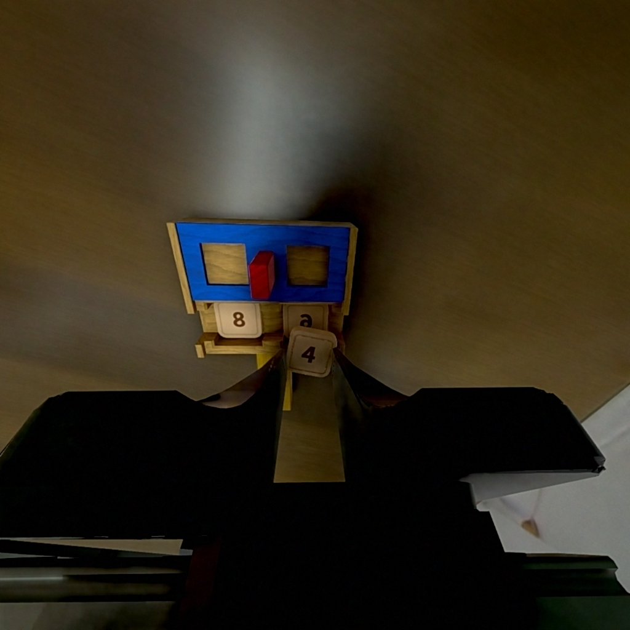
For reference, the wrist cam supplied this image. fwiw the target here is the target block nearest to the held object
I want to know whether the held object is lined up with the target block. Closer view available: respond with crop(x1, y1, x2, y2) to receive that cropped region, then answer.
crop(240, 260, 380, 400)
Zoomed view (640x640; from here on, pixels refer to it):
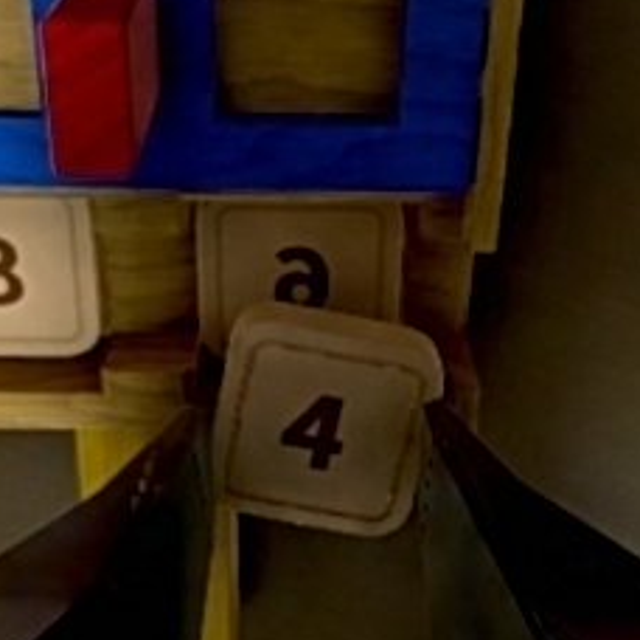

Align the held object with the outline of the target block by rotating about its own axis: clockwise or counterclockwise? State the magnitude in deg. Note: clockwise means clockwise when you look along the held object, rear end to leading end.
Counterclockwise, 11°

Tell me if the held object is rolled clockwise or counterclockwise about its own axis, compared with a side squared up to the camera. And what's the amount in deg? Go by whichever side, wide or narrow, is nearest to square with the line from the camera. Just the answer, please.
Clockwise, 12°

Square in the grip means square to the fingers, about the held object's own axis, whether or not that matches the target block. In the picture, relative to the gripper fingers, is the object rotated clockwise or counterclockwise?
It's rotated clockwise.

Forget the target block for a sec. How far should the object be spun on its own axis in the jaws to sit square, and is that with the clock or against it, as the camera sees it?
13 degrees against the clock

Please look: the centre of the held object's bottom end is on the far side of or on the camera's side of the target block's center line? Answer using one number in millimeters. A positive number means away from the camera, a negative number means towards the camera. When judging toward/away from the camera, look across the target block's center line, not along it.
14.1

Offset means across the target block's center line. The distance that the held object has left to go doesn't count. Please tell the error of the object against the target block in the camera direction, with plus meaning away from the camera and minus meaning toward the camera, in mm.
+14.1 mm

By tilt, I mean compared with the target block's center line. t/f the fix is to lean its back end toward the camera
false

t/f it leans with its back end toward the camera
true

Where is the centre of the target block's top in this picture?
(300, 280)

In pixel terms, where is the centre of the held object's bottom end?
(322, 407)

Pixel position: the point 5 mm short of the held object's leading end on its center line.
(322, 424)

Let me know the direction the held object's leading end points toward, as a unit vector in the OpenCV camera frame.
[-0.02, -0.31, 0.95]

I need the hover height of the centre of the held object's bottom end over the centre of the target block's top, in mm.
10.1 mm

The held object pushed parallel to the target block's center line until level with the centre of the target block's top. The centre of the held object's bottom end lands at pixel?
(320, 365)

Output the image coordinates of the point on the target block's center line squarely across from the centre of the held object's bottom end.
(300, 318)
